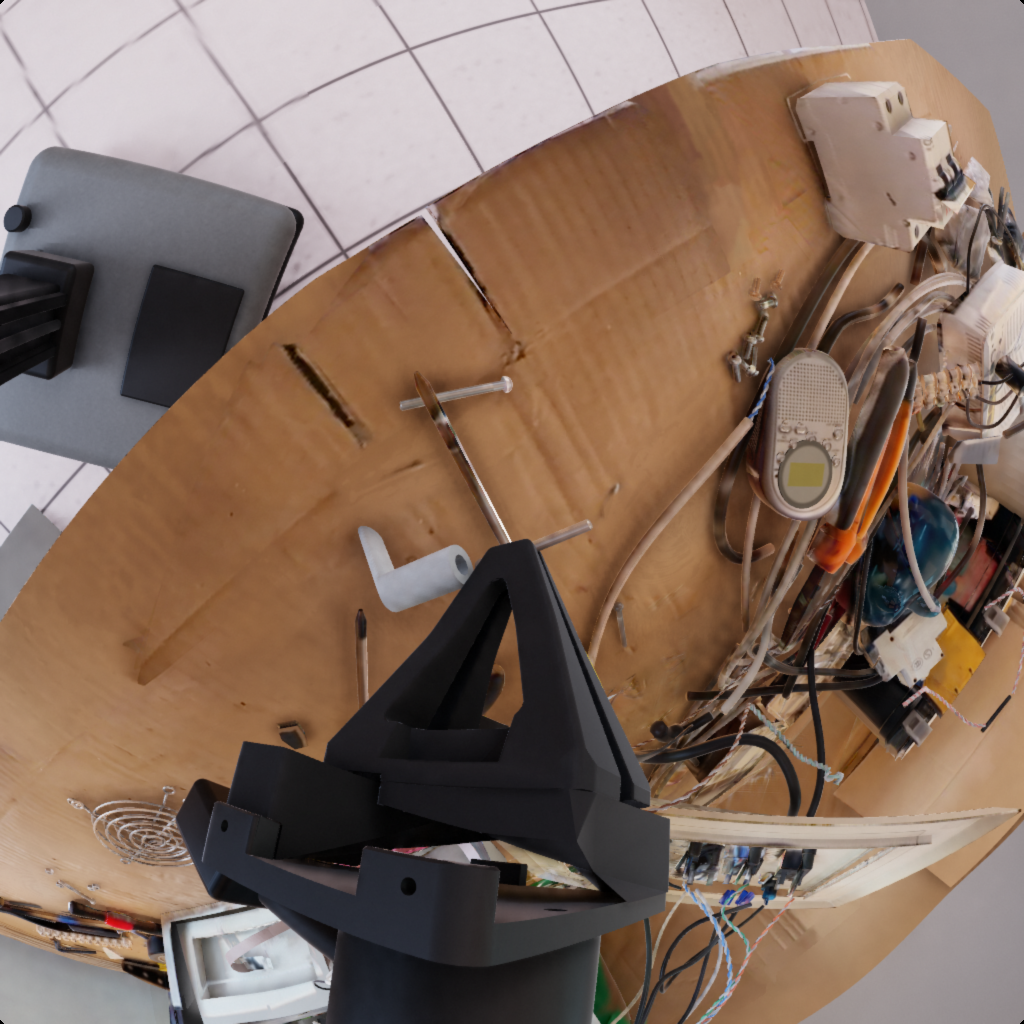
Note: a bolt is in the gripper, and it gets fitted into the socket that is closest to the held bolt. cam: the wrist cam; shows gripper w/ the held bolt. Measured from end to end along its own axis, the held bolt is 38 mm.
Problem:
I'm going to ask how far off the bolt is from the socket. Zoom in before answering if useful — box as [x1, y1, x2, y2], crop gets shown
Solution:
[420, 470, 590, 640]
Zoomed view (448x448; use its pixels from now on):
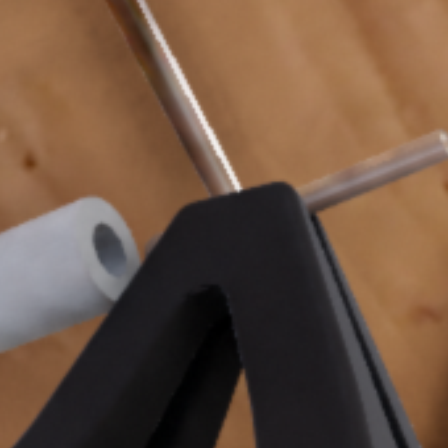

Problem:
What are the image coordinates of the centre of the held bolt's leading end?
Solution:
(150, 263)

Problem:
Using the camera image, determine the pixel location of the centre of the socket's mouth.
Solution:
(109, 250)

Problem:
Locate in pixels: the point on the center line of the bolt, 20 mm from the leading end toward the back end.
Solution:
(303, 200)

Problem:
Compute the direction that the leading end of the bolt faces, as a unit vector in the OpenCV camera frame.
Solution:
[-0.87, 0.39, 0.30]

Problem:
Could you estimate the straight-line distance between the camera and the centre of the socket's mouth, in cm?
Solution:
14.6 cm

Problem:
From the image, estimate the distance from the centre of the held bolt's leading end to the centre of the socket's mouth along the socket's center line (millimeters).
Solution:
0

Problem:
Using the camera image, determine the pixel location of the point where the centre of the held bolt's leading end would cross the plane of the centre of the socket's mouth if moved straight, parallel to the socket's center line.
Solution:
(149, 263)

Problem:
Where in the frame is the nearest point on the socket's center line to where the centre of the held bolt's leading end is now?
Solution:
(111, 249)

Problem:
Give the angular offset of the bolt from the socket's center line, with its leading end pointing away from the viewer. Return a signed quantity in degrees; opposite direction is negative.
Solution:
-4

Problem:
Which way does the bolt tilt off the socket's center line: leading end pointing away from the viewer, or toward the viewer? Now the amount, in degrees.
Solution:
4° toward

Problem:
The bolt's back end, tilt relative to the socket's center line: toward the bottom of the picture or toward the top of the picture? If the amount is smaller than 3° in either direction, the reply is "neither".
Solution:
neither

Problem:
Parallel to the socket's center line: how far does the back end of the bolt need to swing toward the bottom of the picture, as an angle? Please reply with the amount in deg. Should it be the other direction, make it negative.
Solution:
+1

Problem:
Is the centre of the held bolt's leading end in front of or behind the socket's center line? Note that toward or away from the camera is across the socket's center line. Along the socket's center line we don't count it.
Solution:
behind
